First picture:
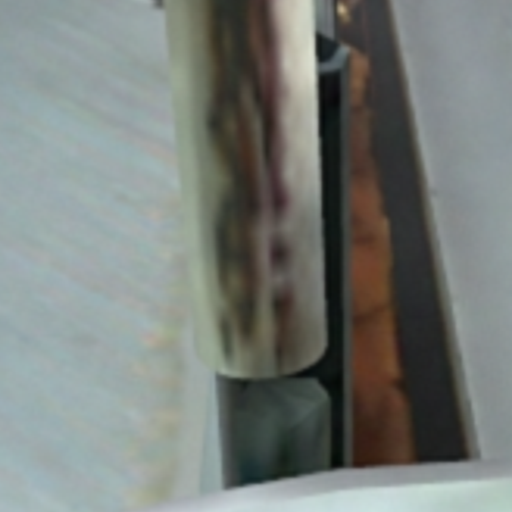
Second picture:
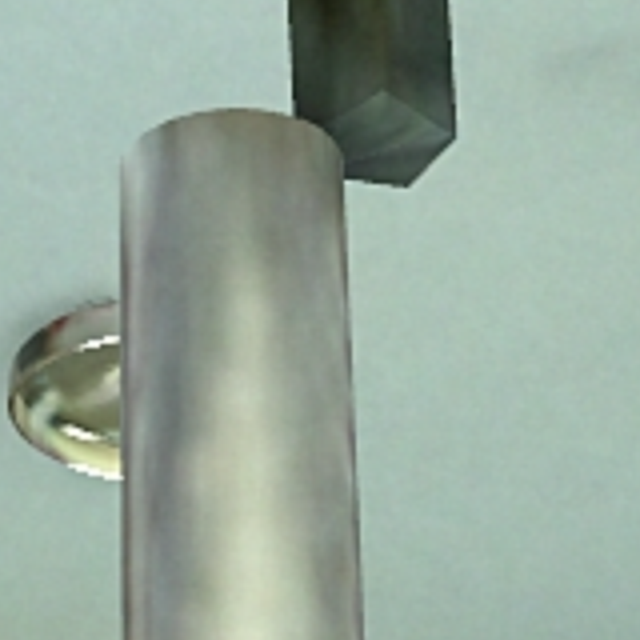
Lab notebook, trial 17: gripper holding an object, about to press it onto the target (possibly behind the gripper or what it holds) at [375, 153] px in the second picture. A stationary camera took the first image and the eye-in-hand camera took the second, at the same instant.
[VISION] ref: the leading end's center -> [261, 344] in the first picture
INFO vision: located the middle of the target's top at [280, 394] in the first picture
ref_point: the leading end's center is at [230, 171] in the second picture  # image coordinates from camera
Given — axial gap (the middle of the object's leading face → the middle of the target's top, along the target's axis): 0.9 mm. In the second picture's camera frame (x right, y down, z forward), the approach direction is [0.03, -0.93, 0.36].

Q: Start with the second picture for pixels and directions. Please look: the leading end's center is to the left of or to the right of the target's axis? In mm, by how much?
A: 8 mm left
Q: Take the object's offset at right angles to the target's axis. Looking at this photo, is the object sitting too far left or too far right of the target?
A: It's sitting too far left.
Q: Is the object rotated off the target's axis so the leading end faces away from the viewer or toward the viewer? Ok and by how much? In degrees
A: 1° toward
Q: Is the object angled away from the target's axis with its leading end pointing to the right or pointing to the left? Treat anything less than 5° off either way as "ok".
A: ok
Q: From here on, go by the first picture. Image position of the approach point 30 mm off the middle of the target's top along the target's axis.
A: [266, 76]
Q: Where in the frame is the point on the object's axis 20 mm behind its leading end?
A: [248, 148]
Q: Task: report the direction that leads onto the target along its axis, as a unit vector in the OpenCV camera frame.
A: [-0.03, 0.87, 0.49]
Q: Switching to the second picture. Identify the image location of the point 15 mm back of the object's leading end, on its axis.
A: [236, 416]
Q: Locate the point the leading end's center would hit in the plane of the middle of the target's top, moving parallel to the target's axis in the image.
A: [230, 156]
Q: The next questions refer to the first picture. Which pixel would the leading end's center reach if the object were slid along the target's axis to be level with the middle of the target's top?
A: [261, 353]
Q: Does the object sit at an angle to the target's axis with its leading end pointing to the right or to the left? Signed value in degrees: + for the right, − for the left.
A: +1
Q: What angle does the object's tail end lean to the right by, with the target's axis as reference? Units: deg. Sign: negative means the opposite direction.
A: -1
